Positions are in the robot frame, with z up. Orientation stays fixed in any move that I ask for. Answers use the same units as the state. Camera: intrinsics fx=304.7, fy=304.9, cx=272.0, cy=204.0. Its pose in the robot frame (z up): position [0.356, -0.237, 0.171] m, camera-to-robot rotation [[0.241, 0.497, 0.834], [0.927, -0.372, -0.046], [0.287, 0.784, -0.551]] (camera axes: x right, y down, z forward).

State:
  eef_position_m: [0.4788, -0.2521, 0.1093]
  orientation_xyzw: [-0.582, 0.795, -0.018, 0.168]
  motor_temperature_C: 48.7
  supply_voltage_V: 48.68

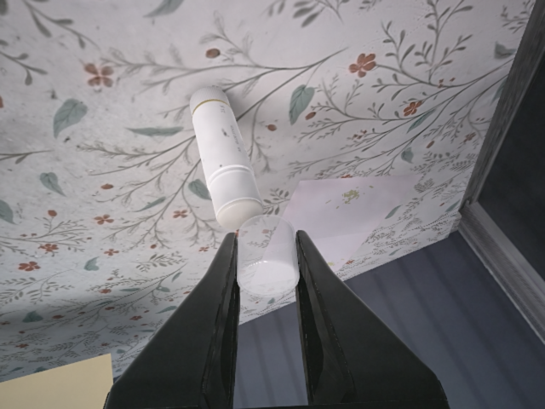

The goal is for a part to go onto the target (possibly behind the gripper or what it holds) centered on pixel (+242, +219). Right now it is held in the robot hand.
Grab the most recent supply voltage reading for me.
48.68 V

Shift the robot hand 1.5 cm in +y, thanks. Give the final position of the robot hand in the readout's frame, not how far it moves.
[0.4788, -0.2371, 0.1093]

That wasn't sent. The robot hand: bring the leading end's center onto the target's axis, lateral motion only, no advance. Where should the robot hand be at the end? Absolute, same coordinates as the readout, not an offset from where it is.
[0.4764, -0.2606, 0.1093]
